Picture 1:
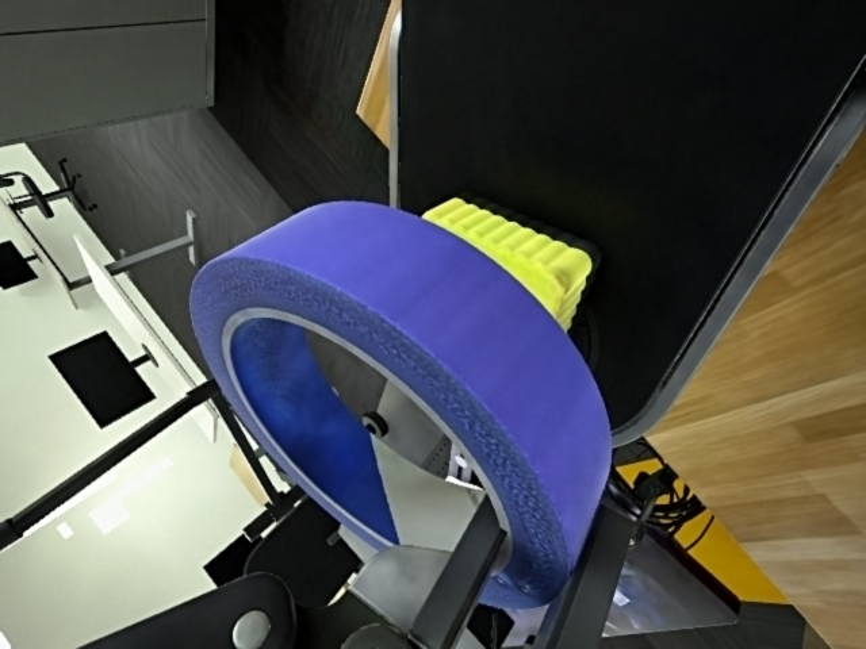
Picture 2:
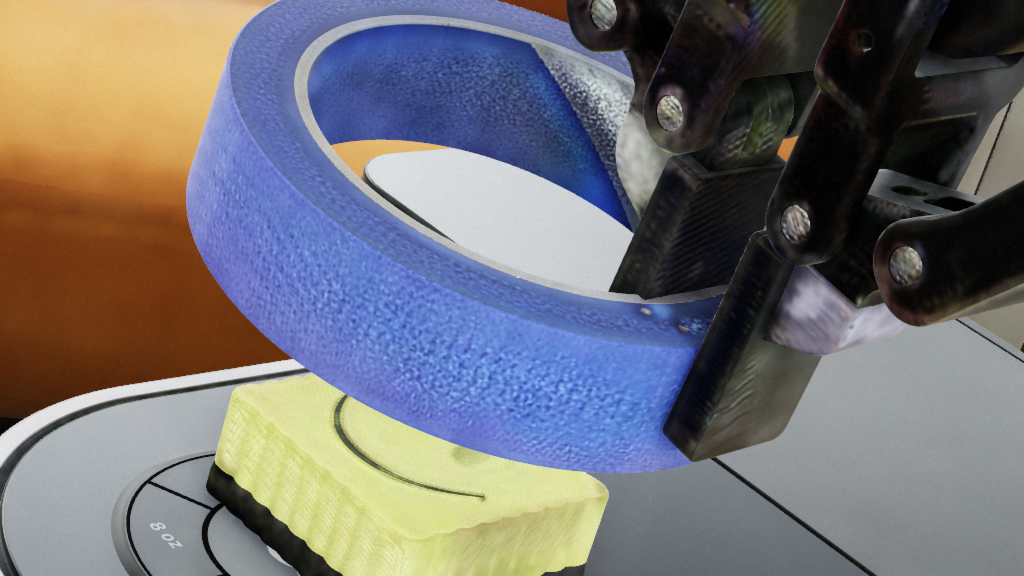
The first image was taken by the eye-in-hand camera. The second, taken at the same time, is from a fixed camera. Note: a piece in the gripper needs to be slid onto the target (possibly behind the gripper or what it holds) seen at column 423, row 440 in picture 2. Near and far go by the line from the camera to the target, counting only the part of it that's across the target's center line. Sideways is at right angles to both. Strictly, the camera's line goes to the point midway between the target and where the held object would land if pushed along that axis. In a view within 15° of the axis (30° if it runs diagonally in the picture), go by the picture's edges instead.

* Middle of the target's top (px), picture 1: [477, 309]
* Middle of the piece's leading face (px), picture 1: [410, 387]
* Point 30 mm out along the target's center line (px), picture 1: [413, 359]
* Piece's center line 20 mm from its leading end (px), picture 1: [362, 443]
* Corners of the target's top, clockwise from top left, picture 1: [419, 207], [572, 278], [531, 403], [415, 329]
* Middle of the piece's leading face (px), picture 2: [487, 271]
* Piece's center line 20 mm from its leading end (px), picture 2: [528, 172]
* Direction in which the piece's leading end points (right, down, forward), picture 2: [-0.34, 0.80, 0.50]
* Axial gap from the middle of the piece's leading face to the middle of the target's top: 36.4 mm
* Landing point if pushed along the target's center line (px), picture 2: [430, 457]
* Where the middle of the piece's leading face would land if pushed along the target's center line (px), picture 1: [489, 322]
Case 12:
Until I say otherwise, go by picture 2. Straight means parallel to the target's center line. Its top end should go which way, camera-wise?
Away from the camera.
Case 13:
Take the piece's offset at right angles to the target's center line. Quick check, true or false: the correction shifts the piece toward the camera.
False
